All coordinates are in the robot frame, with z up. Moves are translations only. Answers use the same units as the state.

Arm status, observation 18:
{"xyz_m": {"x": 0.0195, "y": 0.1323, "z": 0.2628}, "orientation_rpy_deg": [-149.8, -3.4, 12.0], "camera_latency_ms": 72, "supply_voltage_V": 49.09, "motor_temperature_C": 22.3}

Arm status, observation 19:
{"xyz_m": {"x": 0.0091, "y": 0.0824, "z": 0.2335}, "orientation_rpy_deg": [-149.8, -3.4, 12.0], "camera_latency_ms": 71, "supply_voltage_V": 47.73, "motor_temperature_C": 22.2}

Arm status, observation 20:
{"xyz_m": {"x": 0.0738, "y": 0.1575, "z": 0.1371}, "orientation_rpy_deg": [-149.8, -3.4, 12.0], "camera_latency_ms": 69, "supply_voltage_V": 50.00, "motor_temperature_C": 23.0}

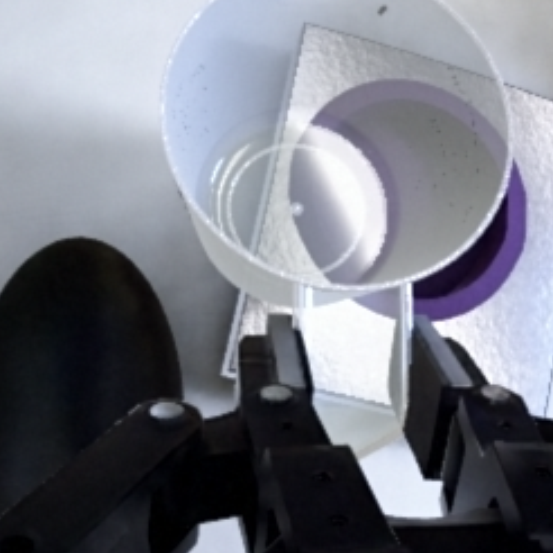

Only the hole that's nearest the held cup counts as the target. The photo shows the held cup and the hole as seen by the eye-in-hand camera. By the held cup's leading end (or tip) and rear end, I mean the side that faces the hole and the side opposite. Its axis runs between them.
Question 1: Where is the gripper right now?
{"x": 0.0738, "y": 0.1575, "z": 0.1371}
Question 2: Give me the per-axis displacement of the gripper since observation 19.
{"x": 0.0647, "y": 0.0751, "z": -0.0964}
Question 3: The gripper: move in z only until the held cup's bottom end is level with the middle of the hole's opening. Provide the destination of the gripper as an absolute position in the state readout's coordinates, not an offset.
{"x": 0.0738, "y": 0.1575, "z": 0.1329}
